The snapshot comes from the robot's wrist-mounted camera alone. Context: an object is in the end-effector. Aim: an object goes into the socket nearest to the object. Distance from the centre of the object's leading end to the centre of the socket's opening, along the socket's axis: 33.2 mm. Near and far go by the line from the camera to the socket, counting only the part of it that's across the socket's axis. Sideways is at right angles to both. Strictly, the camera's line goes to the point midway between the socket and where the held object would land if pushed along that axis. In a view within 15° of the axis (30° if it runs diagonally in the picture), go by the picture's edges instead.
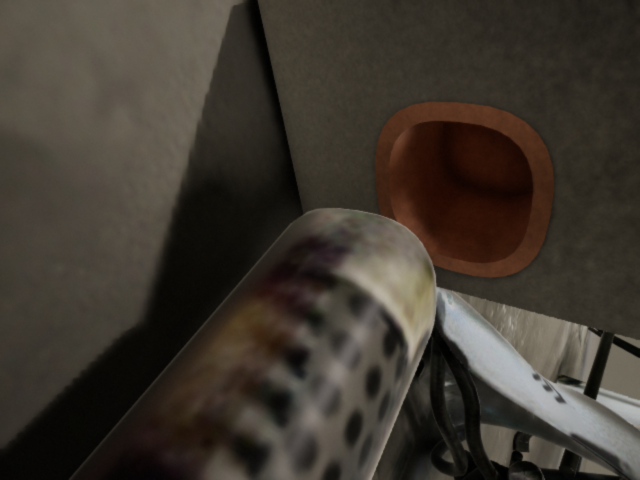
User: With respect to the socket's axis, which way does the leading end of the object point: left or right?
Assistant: left
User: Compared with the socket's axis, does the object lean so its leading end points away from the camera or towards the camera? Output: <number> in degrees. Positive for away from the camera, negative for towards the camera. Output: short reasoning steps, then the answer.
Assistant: Leading end at (369, 266)
30 mm back along its center line: (294, 385)
If it were straight, that would be at (278, 372)
The difference has a component of 0.1 px away from the camera
At about 2.67 px/mm, that's 0.1 / 2.67 = 0.0 mm
Its tail end leans asin(0.0 / 30) = 0° that way
So: 0
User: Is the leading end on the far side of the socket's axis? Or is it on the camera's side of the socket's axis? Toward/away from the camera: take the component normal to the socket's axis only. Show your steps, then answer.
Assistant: Leading end at (369, 266), socket at (454, 196)
Gap along the axis ≈ 33.2 mm
Pushed straight in, it lands at (433, 191)
Its miss has a component of 8.4 px away from the camera
Scale that way ≈ 3.37 px/mm
Offset = 8.4 / 3.37 = 2.5 mm
So: far side
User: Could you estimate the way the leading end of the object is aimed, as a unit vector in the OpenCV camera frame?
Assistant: [0.47, -0.60, 0.65]
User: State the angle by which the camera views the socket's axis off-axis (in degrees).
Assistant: 35
